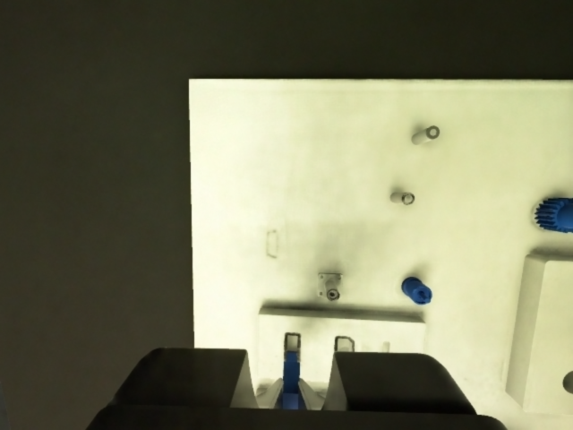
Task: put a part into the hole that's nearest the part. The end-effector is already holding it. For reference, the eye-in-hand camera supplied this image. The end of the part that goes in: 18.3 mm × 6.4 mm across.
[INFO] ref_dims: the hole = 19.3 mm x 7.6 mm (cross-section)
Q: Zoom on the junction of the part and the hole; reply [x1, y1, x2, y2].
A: [240, 300, 360, 420]
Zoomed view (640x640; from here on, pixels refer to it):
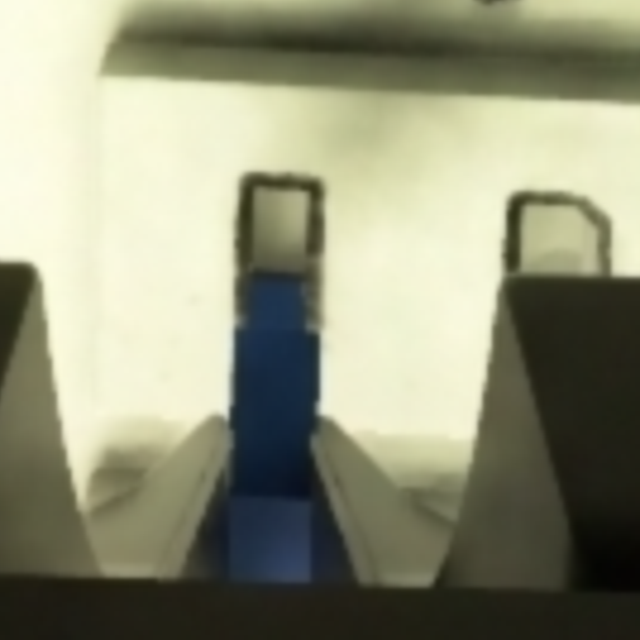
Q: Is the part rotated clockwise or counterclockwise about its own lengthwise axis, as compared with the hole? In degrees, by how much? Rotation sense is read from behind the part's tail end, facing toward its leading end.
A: 1° clockwise
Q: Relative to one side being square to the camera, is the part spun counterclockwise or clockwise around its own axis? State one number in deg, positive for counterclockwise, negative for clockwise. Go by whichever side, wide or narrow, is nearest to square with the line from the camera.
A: -1
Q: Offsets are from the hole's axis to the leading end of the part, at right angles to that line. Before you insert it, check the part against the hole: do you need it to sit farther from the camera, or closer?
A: Farther
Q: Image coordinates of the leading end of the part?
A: (274, 346)
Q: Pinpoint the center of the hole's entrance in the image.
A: (278, 256)
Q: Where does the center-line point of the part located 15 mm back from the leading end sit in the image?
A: (271, 448)
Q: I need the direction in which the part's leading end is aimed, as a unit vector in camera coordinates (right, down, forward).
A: [0.04, -0.09, 1.00]
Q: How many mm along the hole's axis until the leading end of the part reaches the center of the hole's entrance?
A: 19.0 mm
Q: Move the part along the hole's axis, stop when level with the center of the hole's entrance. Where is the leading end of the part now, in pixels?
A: (279, 239)
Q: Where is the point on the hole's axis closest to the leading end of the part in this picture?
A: (274, 365)
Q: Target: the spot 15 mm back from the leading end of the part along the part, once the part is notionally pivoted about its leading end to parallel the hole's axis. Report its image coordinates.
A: (269, 451)
